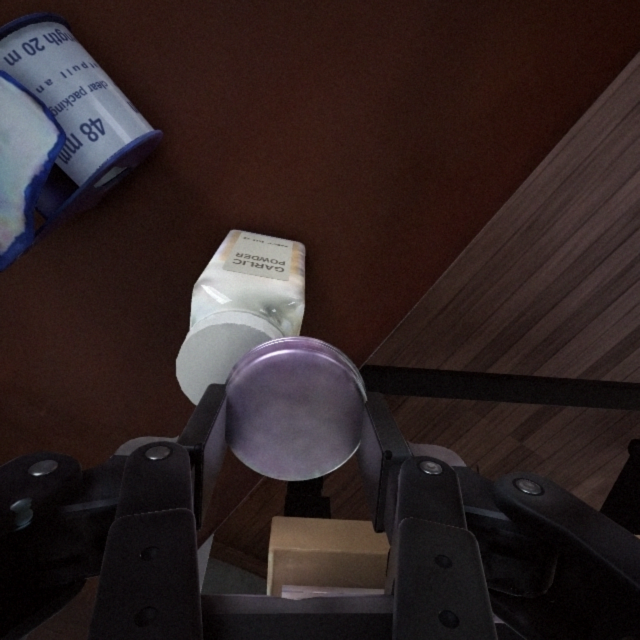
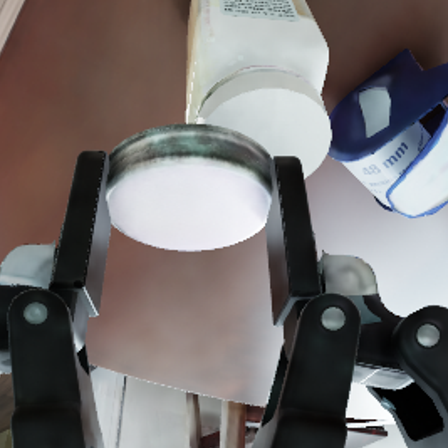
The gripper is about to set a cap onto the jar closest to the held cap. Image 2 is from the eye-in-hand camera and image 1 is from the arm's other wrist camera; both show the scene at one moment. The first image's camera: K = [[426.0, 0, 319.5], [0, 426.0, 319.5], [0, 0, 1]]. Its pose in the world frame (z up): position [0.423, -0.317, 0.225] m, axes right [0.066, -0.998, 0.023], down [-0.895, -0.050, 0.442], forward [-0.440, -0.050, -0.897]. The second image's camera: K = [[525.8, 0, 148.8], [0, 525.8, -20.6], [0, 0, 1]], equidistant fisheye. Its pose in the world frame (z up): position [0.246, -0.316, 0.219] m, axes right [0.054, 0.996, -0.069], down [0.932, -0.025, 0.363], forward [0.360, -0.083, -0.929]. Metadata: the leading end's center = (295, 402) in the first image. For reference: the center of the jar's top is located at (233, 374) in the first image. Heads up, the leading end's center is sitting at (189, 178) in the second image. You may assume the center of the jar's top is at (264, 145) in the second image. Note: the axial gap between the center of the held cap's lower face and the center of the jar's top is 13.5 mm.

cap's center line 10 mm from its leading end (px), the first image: (295, 418)
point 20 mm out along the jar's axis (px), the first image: (223, 411)
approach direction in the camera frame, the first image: [-0.02, -0.44, 0.90]
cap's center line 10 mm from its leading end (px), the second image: (188, 210)
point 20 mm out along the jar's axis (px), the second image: (273, 194)
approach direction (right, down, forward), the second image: [0.07, -0.36, 0.93]
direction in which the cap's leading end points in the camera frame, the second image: [0.08, -0.53, 0.84]
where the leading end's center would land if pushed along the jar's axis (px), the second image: (189, 145)
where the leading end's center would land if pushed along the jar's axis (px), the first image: (296, 378)

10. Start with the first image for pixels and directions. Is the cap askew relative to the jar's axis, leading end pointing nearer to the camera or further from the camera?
further

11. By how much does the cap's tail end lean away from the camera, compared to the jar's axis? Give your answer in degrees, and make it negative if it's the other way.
-11

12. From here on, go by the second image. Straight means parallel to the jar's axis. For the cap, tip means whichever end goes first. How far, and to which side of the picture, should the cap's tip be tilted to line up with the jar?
2° to the left
